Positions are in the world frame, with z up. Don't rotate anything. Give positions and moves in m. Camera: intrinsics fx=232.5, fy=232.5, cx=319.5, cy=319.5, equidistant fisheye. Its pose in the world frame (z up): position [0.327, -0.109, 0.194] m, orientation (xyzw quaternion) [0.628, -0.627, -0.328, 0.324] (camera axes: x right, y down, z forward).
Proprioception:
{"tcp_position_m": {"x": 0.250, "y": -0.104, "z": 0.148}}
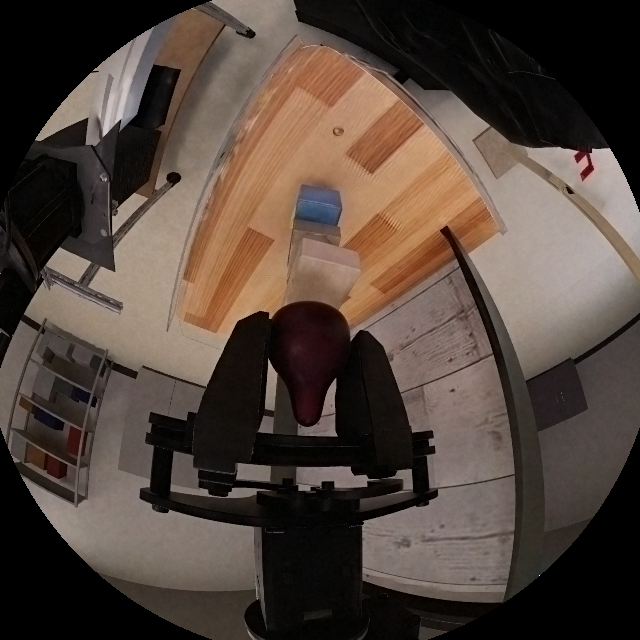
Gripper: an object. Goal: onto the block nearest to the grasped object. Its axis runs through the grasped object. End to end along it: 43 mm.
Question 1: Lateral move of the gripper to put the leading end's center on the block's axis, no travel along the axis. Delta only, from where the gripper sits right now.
{"x": -0.018, "y": -0.001, "z": 0.000}
